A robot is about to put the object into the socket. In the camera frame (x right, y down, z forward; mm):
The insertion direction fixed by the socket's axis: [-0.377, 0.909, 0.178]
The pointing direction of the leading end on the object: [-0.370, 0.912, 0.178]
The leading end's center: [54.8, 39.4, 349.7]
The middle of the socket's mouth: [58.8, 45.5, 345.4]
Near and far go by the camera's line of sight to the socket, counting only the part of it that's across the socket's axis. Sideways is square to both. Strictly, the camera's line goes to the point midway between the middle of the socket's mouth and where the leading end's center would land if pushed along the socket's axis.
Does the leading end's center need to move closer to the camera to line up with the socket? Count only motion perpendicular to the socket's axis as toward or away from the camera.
yes
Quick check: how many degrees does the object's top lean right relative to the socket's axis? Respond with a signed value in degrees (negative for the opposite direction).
0
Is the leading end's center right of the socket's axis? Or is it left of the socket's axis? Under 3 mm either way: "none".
left
